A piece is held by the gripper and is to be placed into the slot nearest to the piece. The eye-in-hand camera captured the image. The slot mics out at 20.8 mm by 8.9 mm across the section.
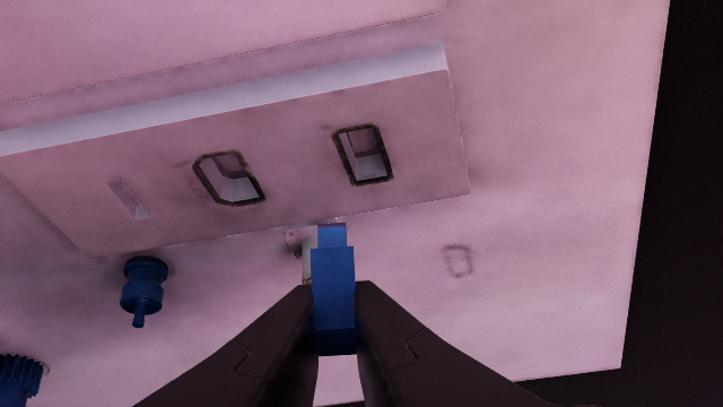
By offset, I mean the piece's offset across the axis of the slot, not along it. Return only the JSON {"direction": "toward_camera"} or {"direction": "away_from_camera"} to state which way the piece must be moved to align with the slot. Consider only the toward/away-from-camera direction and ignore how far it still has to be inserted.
{"direction": "toward_camera"}
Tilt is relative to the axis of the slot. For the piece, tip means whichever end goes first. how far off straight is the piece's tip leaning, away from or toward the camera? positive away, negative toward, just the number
+10°
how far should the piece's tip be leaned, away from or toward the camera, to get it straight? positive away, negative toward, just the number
-10°
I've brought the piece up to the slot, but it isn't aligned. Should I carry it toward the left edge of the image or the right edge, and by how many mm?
The right edge, 8.4 mm
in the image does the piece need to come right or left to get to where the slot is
right
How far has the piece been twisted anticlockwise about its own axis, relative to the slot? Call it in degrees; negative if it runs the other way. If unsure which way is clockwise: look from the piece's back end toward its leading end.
-11
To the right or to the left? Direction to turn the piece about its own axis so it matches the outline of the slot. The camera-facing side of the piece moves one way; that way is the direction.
left
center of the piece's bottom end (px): (334, 250)
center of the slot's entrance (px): (364, 156)
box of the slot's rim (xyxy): [337, 127, 388, 183]
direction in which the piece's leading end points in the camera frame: [-0.04, -0.70, 0.72]
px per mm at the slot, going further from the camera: 2.5
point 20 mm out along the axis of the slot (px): (368, 220)
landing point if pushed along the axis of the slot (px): (331, 161)
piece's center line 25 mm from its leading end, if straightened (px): (336, 347)
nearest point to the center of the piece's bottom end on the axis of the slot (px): (369, 245)
